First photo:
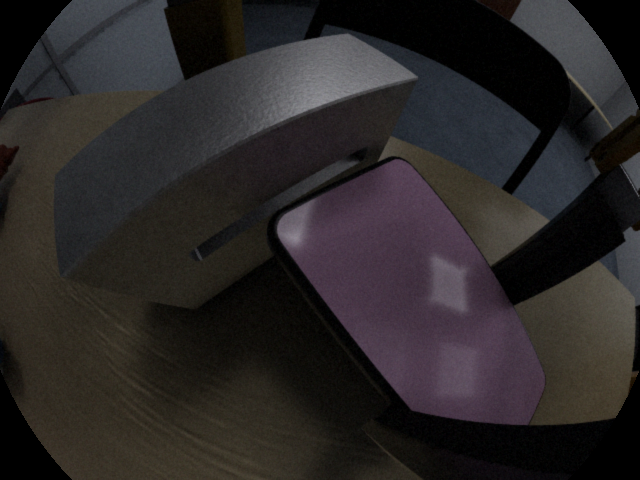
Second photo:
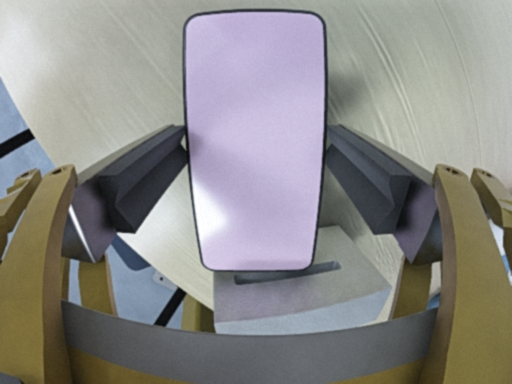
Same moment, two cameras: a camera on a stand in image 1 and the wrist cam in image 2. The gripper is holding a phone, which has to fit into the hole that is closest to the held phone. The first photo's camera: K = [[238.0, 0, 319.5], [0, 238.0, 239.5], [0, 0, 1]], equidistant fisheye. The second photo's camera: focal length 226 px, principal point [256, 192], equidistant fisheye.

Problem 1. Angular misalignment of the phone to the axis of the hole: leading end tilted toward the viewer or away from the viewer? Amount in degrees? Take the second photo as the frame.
Toward, 1°
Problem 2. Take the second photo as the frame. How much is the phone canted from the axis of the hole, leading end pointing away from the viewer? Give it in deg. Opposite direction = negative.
-1
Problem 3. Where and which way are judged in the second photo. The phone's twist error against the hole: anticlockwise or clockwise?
The twist error is clockwise.
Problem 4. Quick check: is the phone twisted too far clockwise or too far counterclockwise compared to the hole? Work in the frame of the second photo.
clockwise
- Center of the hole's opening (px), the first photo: [287, 197]
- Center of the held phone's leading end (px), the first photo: [341, 181]
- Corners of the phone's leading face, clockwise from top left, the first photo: [267, 213], [395, 152], [388, 163], [266, 225]
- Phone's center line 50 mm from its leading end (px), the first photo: [424, 286]
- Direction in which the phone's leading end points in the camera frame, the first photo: [-0.60, -0.78, 0.19]
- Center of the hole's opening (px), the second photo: [290, 273]
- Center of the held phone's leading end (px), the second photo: [257, 269]
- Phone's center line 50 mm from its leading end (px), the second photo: [256, 200]
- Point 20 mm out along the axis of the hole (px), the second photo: [292, 250]
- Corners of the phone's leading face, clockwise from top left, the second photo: [209, 265], [305, 264], [307, 272], [207, 272]
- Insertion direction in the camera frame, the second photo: [0.01, 0.93, 0.37]
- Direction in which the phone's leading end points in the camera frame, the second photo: [0.01, 0.94, 0.35]
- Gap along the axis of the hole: 3.9 mm
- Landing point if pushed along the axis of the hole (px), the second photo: [257, 273]
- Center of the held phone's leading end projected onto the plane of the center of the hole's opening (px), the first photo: [335, 174]
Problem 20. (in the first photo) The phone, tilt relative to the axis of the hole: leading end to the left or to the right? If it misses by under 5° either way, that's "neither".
neither
